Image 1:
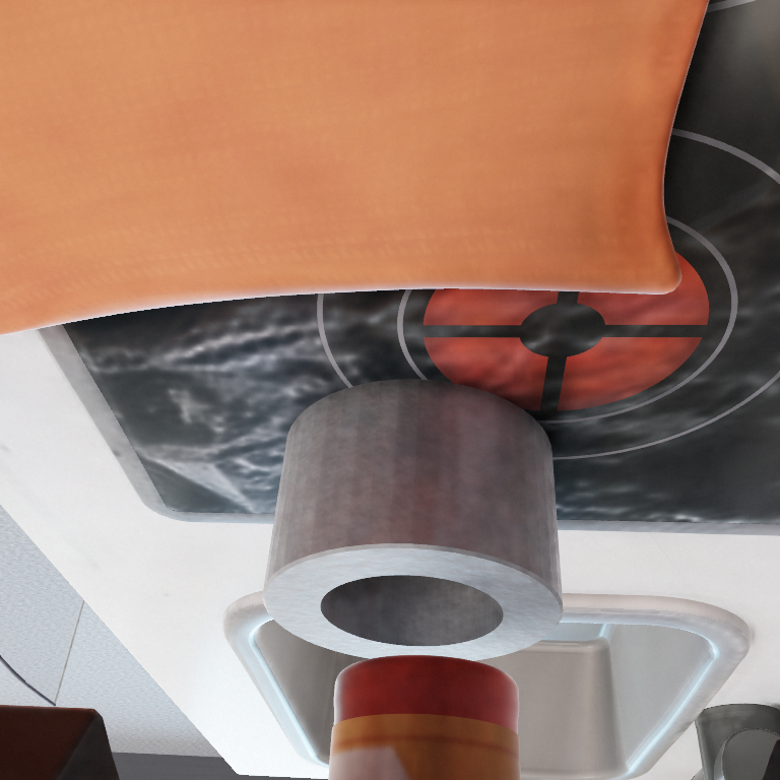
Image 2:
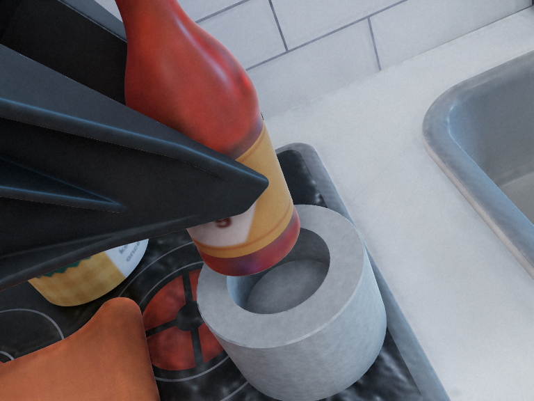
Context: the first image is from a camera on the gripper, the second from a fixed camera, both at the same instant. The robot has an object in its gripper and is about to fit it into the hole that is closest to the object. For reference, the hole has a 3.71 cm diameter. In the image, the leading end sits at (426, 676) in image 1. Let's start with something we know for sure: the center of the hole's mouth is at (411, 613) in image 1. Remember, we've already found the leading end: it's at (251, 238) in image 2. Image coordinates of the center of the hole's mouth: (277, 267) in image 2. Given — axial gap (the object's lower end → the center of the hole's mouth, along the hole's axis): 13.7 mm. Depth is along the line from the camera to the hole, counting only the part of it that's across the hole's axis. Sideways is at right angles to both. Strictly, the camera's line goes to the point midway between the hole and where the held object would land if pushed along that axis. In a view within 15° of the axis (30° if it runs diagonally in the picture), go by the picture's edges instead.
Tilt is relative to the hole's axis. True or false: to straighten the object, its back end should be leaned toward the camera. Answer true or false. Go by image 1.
true
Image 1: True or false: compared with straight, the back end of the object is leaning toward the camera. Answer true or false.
false
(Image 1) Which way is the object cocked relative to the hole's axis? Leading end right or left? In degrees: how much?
0°
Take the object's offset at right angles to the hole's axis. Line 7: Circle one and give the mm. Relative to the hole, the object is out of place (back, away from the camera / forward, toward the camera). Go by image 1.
Forward, toward the camera, 3.8 mm
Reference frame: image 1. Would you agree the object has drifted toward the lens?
Yes
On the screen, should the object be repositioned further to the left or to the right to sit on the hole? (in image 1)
It should be repositioned further to the left.
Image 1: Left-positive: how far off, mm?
-3.5 mm
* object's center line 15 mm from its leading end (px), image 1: (424, 762)
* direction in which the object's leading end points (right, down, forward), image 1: [0.05, -0.83, 0.56]
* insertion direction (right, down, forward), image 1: [0.06, -0.80, 0.60]
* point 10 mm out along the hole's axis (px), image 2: (267, 249)
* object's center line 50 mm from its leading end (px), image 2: (196, 115)
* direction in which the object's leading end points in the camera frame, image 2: [0.28, 0.71, 0.64]
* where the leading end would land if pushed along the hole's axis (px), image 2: (265, 264)
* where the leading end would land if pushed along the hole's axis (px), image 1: (428, 607)
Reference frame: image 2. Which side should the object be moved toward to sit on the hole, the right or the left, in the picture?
right
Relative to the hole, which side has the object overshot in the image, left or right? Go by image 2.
Left
